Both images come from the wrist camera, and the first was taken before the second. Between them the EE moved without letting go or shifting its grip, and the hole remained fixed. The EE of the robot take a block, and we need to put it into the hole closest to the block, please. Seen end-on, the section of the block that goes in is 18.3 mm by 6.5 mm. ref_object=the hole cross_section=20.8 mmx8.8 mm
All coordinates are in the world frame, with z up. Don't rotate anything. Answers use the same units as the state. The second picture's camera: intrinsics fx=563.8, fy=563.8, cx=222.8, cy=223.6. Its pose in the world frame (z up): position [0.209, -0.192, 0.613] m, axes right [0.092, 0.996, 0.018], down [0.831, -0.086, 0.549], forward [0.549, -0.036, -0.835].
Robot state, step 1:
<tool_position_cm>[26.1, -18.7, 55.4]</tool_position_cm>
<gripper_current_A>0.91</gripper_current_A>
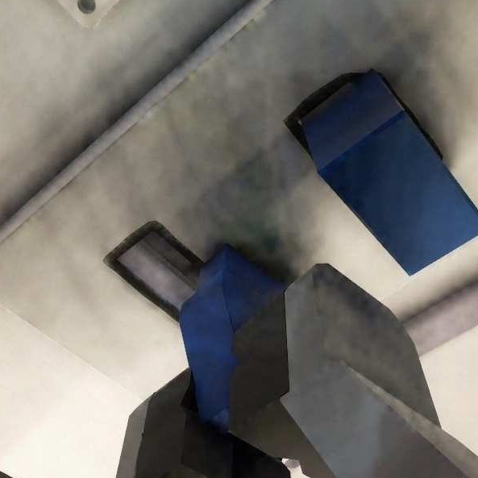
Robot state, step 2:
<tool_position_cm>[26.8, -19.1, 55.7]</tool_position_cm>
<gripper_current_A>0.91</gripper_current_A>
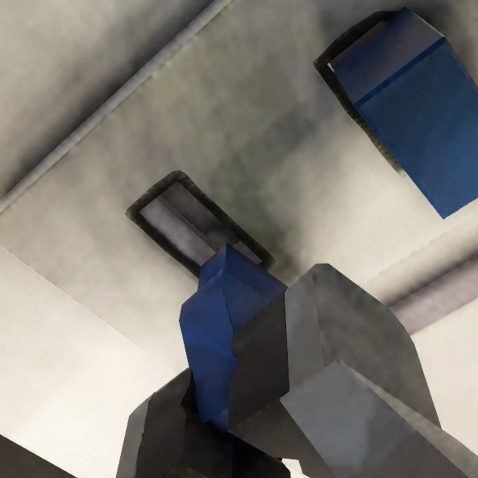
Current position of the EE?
[26.8, -19.1, 55.7]
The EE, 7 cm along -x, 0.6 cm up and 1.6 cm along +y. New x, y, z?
[19.8, -17.5, 56.3]
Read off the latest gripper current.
0.91 A
